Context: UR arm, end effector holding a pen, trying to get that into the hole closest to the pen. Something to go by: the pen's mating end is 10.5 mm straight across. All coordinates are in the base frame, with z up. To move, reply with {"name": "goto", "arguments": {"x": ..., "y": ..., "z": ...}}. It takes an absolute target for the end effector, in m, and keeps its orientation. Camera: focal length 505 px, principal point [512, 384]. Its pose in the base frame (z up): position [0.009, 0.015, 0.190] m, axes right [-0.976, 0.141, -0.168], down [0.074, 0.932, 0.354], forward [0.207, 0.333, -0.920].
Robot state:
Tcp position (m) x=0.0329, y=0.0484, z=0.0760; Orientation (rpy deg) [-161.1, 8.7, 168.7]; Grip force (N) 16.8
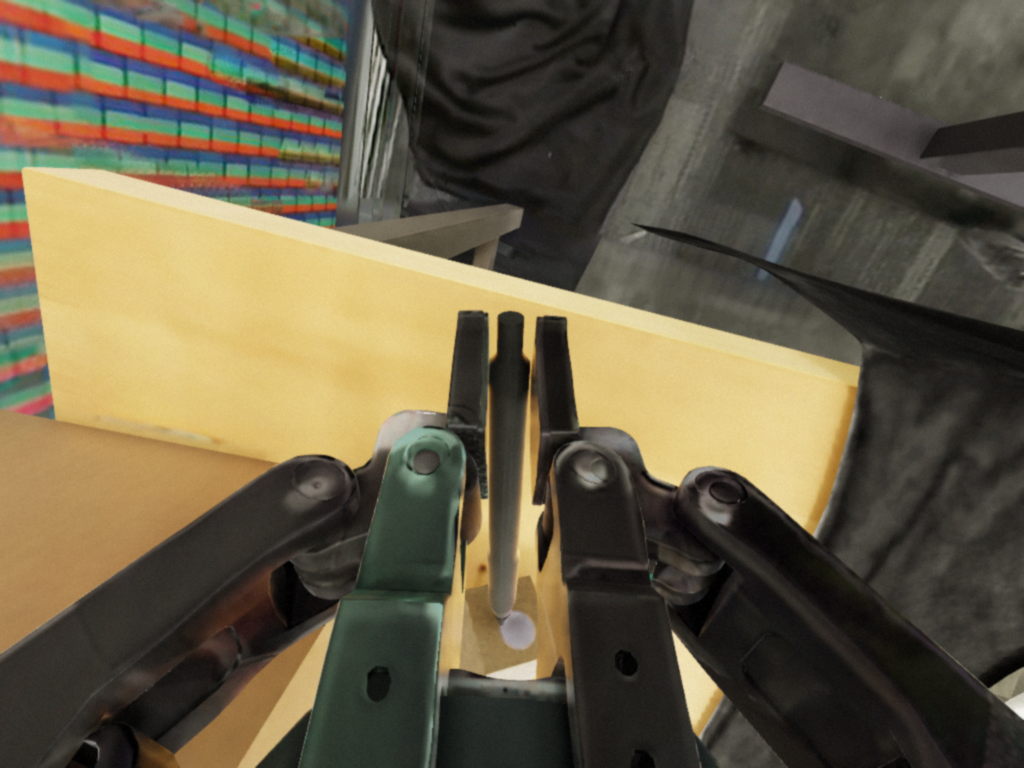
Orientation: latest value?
[-161.1, 8.7, 168.7]
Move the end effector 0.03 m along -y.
{"name": "goto", "arguments": {"x": 0.0329, "y": 0.0184, "z": 0.0760}}
